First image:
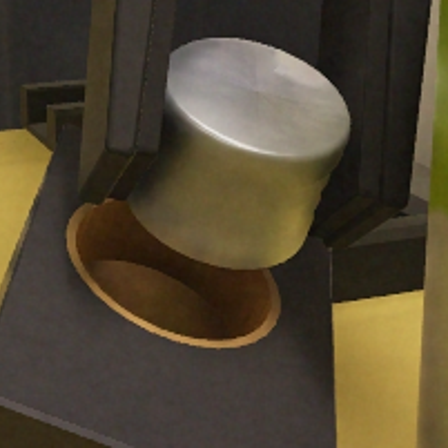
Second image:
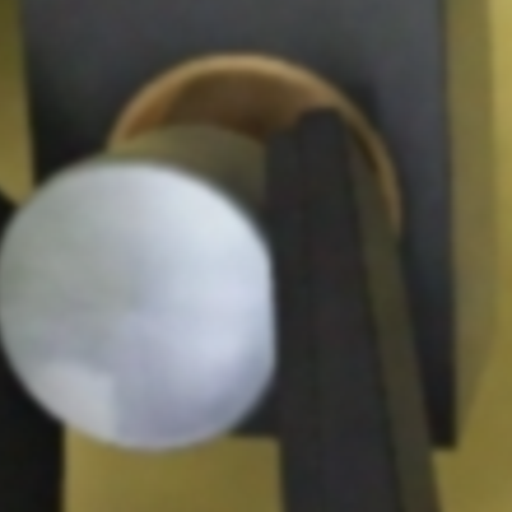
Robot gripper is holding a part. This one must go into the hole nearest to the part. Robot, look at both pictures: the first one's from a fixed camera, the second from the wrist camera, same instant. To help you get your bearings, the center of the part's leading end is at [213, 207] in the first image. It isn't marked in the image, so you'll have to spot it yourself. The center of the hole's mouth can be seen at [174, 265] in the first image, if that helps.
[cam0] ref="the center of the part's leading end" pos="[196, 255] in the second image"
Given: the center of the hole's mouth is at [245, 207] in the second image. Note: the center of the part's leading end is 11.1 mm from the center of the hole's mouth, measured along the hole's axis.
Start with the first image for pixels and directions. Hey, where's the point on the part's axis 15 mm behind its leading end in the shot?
[242, 131]
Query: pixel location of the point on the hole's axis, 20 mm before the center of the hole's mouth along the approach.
[223, 164]
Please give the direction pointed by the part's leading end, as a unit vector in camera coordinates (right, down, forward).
[-0.22, 0.78, 0.58]
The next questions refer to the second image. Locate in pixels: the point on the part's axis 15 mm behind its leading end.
[156, 291]
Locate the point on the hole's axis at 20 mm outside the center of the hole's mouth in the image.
[183, 265]
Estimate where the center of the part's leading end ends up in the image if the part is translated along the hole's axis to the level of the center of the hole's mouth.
[230, 223]
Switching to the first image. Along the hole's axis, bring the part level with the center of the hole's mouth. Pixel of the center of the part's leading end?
[186, 262]
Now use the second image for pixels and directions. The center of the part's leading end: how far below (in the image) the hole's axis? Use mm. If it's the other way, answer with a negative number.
2
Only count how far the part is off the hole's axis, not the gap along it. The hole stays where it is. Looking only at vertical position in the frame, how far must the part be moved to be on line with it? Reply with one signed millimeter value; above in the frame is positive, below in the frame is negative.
+2 mm
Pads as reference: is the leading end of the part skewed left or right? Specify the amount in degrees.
0°
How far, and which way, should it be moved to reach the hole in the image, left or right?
2 mm right
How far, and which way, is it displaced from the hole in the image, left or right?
2 mm left
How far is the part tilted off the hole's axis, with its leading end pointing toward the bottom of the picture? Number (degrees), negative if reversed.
6
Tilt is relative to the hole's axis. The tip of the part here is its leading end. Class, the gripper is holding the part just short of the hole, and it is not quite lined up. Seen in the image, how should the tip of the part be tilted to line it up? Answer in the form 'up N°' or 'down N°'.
up 6°
